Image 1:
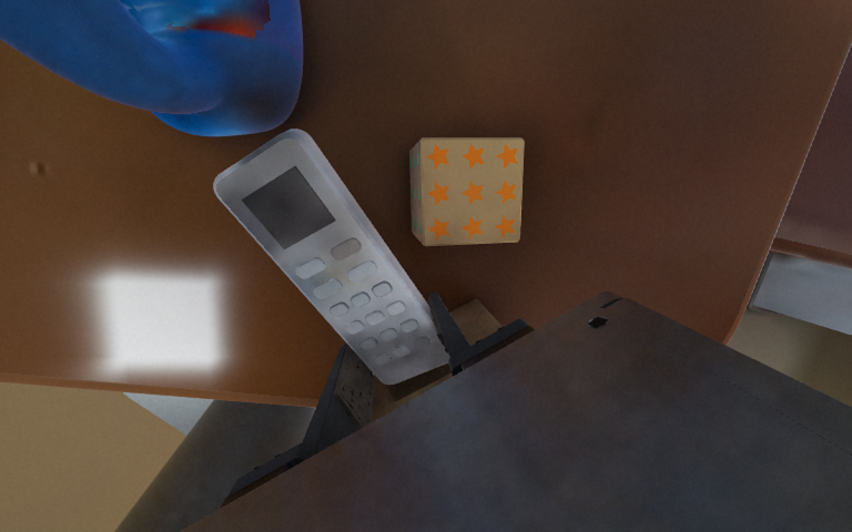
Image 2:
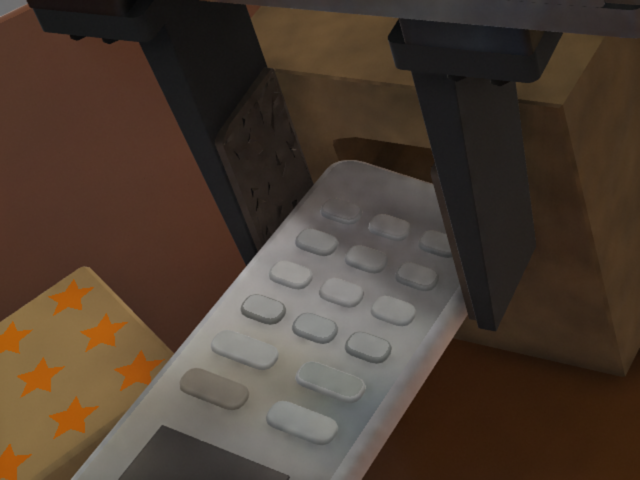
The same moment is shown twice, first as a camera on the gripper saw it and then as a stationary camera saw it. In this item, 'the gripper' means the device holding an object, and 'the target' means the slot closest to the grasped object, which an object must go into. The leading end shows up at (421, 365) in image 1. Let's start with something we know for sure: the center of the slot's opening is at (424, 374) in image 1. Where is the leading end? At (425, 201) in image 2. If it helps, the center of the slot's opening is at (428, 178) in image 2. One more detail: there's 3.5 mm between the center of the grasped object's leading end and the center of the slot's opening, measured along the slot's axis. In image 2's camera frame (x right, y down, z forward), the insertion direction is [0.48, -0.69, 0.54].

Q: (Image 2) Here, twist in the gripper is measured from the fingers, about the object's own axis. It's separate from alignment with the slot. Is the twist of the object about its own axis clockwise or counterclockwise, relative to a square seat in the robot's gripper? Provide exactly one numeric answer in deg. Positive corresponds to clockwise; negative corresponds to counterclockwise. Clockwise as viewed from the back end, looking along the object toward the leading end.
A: 12

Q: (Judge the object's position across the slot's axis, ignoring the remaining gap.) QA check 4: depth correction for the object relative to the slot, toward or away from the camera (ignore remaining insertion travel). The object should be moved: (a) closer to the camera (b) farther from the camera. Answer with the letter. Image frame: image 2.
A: a

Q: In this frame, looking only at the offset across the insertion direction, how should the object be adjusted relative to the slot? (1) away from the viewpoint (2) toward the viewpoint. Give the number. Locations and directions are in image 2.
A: 2

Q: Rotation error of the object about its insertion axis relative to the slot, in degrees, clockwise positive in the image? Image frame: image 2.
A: +15

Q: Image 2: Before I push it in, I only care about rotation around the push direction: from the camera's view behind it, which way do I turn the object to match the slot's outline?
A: Counterclockwise

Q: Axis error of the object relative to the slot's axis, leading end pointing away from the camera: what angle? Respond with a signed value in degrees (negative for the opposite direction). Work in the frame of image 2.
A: 13

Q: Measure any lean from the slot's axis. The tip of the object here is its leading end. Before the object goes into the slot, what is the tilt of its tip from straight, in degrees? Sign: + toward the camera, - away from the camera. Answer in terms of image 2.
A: -13°

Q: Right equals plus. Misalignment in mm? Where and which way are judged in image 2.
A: 2.2 mm

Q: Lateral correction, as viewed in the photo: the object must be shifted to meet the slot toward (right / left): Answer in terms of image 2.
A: Left
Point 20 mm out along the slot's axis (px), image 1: (409, 346)
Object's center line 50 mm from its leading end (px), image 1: (372, 303)
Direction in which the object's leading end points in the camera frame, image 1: [0.48, 0.75, 0.45]
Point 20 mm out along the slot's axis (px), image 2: (389, 237)
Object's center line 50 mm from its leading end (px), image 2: (332, 327)
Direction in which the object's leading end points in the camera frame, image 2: [0.44, -0.56, 0.70]
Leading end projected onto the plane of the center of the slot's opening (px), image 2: (431, 191)
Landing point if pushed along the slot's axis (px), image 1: (424, 370)

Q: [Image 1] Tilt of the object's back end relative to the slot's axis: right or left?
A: Left

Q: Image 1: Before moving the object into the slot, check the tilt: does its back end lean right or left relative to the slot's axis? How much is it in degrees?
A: Left, 7°
